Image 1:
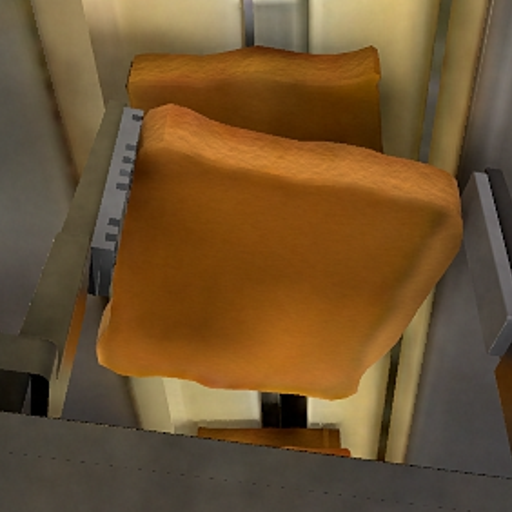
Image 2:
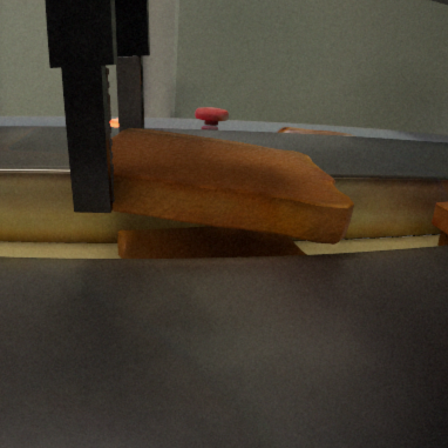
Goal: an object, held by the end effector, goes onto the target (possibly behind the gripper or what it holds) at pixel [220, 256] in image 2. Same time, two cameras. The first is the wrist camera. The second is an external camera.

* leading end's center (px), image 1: (265, 259)
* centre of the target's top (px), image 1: (267, 195)
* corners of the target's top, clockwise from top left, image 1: (117, 80), (396, 69), (386, 287), (168, 293)
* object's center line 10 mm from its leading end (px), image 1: (263, 291)
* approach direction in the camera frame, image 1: [0.02, -0.74, 0.67]
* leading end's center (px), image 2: (215, 191)
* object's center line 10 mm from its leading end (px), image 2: (219, 167)
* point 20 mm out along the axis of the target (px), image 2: (225, 211)
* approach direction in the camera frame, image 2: [-0.03, 0.95, 0.30]
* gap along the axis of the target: 2.8 cm
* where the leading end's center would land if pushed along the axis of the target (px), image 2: (208, 256)
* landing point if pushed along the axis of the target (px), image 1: (268, 182)

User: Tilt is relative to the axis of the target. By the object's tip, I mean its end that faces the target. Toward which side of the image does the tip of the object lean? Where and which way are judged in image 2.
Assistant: Left

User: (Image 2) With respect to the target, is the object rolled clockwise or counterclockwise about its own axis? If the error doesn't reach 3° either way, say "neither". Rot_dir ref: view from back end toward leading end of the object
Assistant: clockwise

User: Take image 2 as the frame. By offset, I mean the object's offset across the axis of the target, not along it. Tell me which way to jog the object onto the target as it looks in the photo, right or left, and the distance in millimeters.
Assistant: Right, 5 millimeters
